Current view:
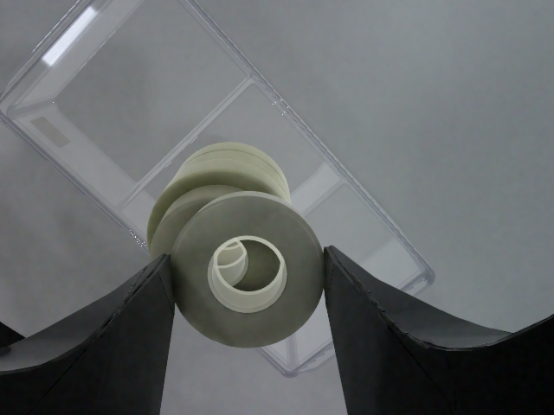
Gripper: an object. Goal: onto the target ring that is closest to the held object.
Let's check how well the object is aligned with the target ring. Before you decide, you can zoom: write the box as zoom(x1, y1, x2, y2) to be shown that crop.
zoom(80, 85, 410, 415)
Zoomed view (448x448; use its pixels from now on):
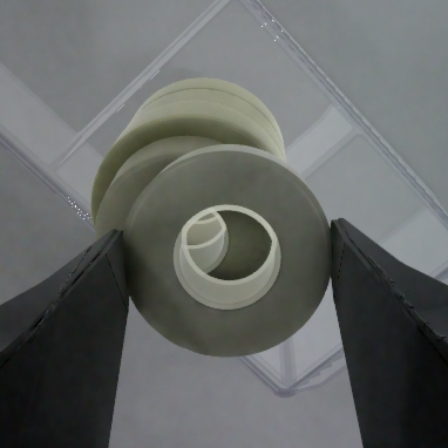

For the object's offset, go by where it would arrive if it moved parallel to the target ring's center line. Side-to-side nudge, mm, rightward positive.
-12 mm

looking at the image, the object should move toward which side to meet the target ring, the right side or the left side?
the left side

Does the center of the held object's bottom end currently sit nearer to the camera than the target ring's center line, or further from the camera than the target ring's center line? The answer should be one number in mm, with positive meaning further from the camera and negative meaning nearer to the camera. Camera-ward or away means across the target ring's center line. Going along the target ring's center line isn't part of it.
-7

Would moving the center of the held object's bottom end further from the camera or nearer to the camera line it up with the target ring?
further

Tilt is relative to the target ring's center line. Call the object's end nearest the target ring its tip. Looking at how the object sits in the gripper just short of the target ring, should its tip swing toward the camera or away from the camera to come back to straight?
Its tip should swing 12° toward the camera.

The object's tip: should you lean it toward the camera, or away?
toward

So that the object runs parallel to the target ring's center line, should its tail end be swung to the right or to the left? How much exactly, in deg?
right, 2°
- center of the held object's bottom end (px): (229, 238)
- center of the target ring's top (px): (183, 239)
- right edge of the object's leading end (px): (323, 252)
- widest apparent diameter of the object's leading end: 191 px
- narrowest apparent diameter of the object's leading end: 185 px
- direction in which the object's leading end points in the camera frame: [-0.03, -0.13, 0.99]
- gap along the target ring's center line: 10 mm
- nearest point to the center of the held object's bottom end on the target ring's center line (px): (179, 257)
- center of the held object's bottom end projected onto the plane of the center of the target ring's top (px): (230, 221)
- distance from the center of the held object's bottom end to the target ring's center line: 14 mm
